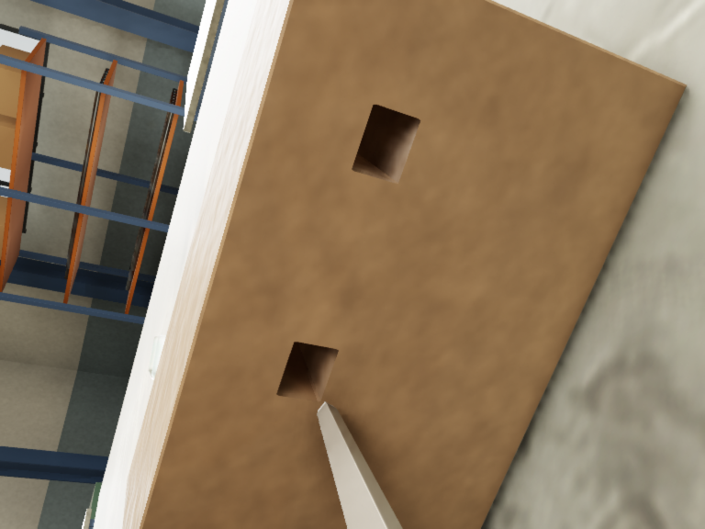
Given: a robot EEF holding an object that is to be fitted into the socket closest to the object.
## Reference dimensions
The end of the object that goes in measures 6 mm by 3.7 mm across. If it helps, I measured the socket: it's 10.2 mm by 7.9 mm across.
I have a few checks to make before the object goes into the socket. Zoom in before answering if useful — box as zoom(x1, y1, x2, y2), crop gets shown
zoom(200, 309, 420, 529)
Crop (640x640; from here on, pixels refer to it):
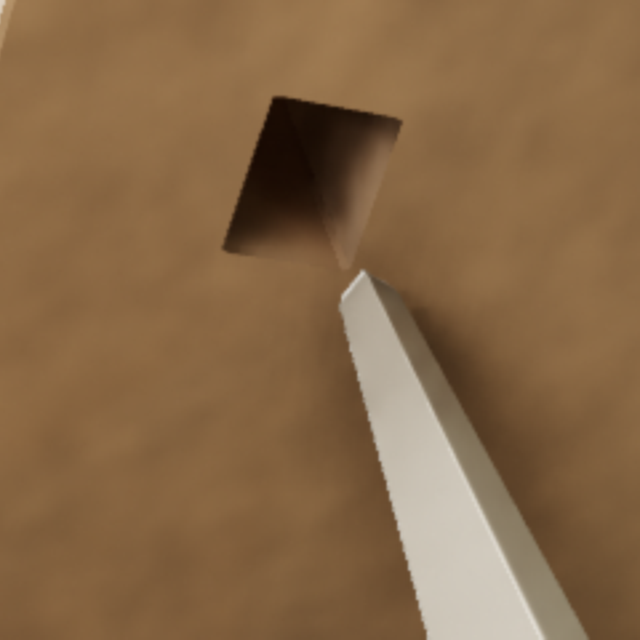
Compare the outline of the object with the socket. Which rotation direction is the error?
Clockwise
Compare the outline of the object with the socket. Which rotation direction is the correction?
Counterclockwise
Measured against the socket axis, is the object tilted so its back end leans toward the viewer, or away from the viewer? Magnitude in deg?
Toward, 0.6 degrees
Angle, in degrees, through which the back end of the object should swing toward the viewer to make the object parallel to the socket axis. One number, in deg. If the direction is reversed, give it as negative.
-0.6
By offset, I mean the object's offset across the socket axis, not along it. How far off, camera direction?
7.7 mm too far from the camera.
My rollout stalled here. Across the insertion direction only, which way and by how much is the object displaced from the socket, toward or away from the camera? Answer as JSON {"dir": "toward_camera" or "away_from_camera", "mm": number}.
{"dir": "away_from_camera", "mm": 7.7}
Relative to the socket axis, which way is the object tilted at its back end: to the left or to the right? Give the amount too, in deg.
Right, 0.3 degrees
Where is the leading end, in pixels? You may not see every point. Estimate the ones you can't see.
(365, 290)
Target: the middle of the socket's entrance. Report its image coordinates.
(312, 185)
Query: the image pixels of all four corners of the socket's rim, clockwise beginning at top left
(273, 94), (403, 119), (349, 271), (220, 251)
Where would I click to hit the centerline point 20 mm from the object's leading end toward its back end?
(456, 515)
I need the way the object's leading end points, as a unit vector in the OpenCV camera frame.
[-0.26, -0.34, 0.90]
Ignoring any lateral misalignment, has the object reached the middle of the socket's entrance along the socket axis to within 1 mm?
Yes
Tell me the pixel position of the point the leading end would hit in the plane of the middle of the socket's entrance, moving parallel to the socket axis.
(363, 284)
